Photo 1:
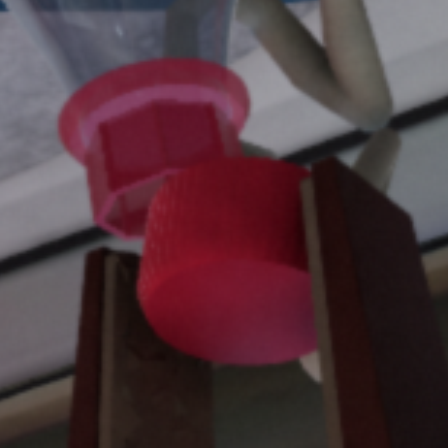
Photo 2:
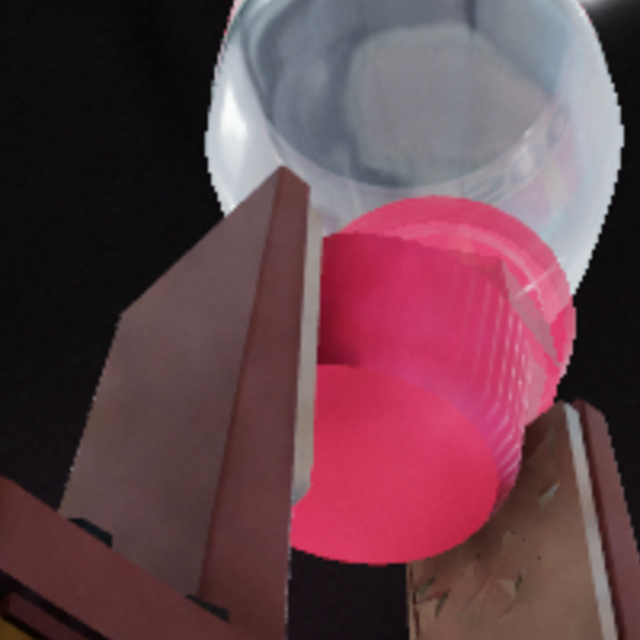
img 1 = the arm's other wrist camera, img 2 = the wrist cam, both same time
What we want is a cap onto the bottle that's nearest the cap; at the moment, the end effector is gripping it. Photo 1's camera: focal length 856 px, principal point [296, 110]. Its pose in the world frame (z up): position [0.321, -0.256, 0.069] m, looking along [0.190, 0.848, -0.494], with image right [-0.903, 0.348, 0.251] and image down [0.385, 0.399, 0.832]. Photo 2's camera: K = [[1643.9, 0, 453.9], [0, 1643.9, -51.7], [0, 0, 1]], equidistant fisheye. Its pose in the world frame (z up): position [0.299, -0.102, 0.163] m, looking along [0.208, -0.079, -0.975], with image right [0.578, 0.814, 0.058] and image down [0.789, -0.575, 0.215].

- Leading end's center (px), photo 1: [250, 223]
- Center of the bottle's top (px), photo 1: [174, 206]
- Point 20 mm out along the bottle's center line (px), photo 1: [199, 327]
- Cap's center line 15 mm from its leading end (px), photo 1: [245, 310]
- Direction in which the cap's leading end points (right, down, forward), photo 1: [0.00, -0.71, 0.70]
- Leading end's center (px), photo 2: [376, 350]
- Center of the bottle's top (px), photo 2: [442, 396]
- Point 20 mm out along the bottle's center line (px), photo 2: [453, 495]
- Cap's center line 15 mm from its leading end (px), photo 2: [350, 462]
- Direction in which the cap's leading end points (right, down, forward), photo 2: [0.12, -0.49, 0.86]
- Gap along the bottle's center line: 0.008 m
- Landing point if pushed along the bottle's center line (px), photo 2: [375, 317]
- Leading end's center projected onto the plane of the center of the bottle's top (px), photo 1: [239, 178]
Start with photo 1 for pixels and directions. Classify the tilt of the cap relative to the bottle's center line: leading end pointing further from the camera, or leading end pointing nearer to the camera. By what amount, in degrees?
Further, 14°
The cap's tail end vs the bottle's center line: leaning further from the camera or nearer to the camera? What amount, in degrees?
Nearer, 14°
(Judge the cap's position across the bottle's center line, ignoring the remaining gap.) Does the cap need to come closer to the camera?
No.
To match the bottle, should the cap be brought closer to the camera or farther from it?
Farther
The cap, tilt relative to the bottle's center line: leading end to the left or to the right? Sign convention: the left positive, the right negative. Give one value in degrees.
-14
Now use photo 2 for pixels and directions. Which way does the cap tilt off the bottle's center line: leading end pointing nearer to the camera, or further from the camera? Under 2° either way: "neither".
Nearer
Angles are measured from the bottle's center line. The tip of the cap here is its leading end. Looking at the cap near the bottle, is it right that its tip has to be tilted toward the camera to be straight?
No
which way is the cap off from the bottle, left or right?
left
